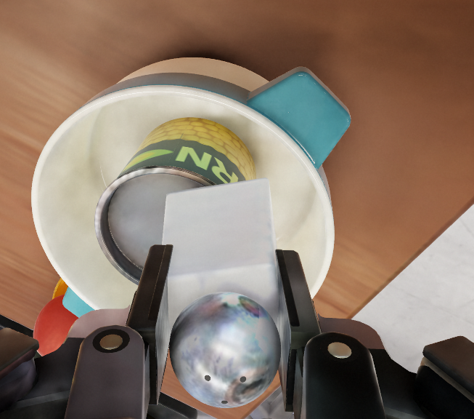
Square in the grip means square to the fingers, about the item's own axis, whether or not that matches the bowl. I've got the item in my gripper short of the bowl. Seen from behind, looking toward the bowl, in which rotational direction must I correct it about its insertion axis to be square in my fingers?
Clockwise
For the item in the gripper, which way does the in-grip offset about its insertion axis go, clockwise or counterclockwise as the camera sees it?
counterclockwise
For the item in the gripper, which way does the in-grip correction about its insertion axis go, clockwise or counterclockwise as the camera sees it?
clockwise
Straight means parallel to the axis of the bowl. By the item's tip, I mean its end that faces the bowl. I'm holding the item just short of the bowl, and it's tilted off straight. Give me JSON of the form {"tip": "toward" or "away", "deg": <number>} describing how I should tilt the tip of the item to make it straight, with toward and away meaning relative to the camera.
{"tip": "toward", "deg": 11}
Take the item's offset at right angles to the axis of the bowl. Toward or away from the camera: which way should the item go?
Away from the camera
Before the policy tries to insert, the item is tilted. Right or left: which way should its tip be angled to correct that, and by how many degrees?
Right, 5 degrees
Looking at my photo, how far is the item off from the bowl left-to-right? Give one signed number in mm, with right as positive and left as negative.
+16.4 mm
